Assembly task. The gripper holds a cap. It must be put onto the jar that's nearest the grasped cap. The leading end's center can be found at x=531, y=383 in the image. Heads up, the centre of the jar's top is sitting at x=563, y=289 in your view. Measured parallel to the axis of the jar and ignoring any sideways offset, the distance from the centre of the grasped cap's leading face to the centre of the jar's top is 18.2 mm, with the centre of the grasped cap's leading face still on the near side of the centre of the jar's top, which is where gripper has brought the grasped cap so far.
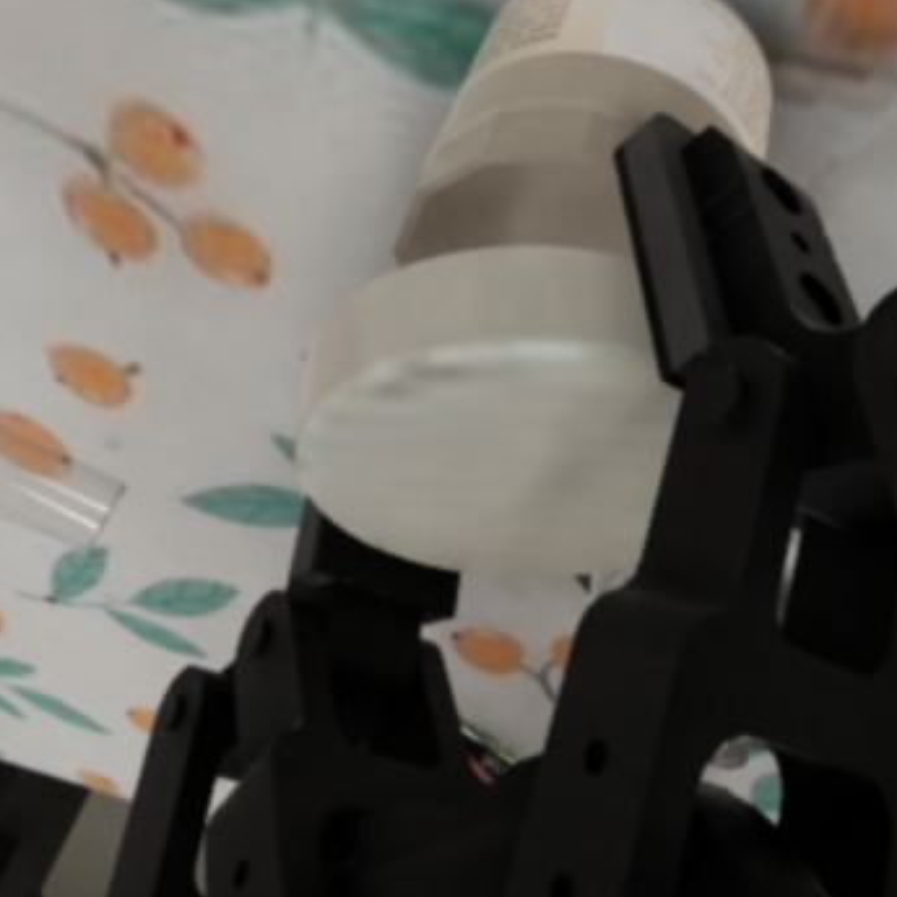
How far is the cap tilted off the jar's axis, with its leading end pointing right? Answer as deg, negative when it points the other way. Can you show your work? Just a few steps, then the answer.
Leading end at x=531, y=383
10 mm back along its center line: x=530, y=457
If it were straight, that would be at x=511, y=450
The difference has a component of 20.7 px right
At about 8.53 px/mm, that's 20.7 / 8.53 = 2.4 mm
Its rear end leans asin(2.4 / 10) = 14° that way, so its leading end points left
Answer: -14
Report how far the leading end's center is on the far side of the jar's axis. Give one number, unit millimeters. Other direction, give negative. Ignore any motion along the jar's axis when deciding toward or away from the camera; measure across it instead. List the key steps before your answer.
Leading end at x=531, y=383, jar at x=563, y=289
Gap along the axis ≈ 18.2 mm
Pushed straight on, it lands at x=562, y=279
Its miss has a component of 9.5 px to the near side
Scale that way ≈ 4.99 px/mm
Offset = 9.5 / 4.99 = 1.9 mm
Answer: -1.9
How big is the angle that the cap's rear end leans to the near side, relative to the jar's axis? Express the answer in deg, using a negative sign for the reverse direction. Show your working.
If it were straight, the cap would be seen about 53° from end-on
It's seen about 58° from end-on
Its rear end leans 58 - 53 = 5° to the far side, so its leading end points to the near side
Answer: -5
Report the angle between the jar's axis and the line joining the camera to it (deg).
48°
